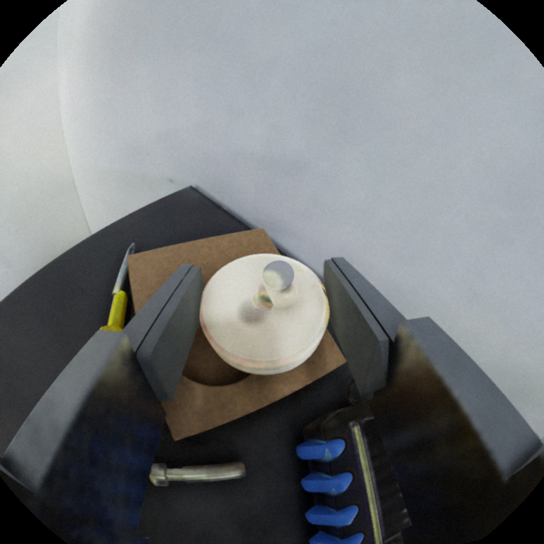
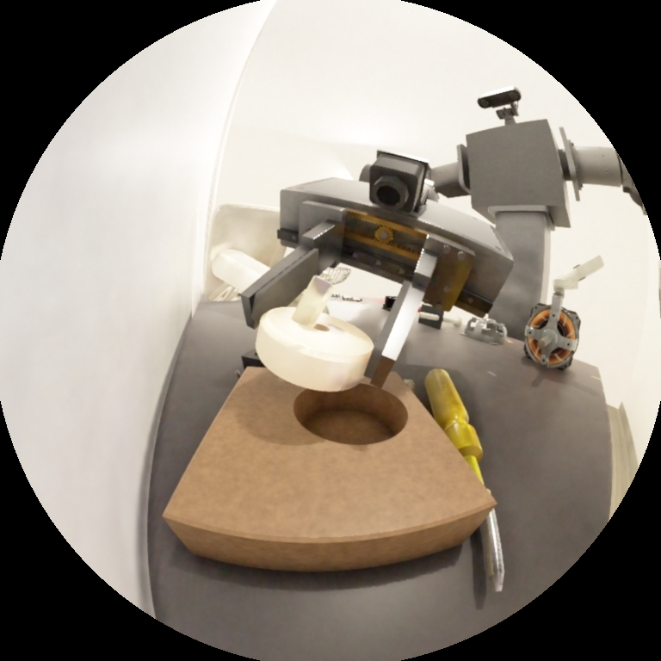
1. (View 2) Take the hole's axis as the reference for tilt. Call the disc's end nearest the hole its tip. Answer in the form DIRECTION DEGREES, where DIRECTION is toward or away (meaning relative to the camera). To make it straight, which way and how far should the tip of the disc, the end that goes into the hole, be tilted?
toward 5

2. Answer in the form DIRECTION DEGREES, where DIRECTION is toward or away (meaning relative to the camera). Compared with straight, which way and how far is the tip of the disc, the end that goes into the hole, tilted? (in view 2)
away 5

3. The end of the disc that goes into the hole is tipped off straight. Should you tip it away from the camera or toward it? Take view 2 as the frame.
toward

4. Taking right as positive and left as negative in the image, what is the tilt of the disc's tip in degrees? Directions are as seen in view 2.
-13°

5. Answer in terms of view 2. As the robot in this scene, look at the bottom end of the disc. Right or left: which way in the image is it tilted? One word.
left

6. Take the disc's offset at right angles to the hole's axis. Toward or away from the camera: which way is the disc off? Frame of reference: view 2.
Away from the camera

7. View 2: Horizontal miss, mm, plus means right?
-15.9 mm

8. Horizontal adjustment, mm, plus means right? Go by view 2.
15.9 mm

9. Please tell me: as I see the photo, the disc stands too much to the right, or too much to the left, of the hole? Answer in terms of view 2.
Too much to the left
